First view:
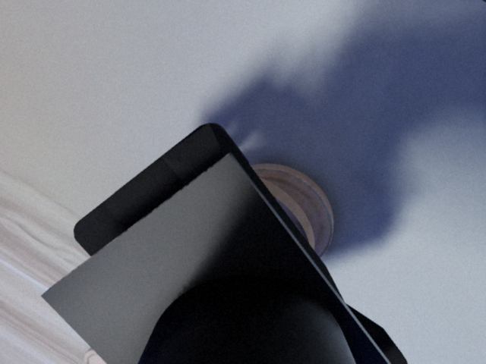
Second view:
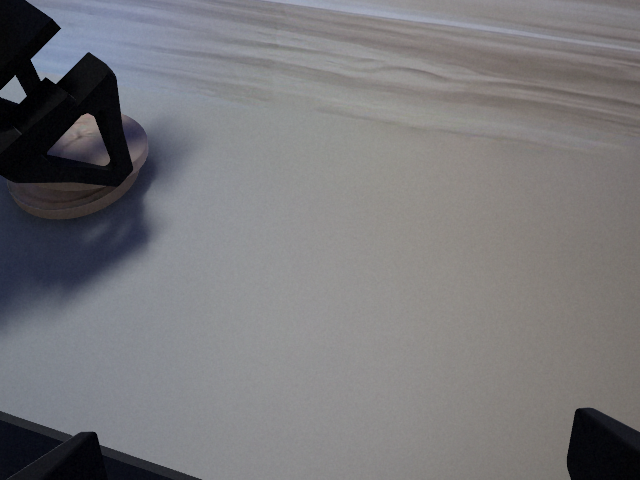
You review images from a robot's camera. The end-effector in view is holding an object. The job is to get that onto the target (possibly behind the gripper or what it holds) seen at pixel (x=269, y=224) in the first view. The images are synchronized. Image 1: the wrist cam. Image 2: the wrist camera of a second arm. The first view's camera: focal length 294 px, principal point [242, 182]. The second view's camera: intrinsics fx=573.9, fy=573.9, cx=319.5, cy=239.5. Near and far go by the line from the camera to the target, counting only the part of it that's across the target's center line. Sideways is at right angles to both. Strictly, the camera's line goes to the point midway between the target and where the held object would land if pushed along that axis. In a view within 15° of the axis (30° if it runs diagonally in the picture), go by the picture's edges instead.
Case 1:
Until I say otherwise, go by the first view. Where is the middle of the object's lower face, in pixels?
[252, 227]
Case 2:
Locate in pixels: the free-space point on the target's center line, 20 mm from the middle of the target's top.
[261, 243]
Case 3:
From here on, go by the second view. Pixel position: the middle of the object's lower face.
[80, 152]
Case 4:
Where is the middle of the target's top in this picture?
[72, 162]
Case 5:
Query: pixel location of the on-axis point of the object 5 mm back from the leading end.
[79, 144]
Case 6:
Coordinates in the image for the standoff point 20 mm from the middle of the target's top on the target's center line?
[60, 137]
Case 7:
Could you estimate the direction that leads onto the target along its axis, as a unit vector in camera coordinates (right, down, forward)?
[0.03, 0.63, 0.78]
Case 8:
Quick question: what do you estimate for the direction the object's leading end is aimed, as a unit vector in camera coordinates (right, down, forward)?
[-0.13, 0.74, 0.66]
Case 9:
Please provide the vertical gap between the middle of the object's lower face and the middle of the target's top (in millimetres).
9.9
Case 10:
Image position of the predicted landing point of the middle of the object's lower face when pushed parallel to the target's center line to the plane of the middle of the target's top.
[86, 163]
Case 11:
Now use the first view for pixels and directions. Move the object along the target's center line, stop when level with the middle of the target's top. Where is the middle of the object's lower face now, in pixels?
[256, 219]
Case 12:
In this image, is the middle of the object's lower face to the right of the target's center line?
no
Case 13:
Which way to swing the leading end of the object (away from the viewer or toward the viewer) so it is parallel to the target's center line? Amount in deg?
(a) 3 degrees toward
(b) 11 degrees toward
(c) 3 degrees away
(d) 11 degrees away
d
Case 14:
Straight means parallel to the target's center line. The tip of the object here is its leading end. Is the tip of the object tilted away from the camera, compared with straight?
No
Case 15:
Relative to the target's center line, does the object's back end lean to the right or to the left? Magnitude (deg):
7 degrees left
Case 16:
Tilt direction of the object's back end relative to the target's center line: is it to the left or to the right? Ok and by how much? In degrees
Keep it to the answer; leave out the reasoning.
7 degrees left
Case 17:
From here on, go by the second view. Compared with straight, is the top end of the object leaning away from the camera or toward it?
Away
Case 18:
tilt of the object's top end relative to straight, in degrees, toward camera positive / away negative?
-4°
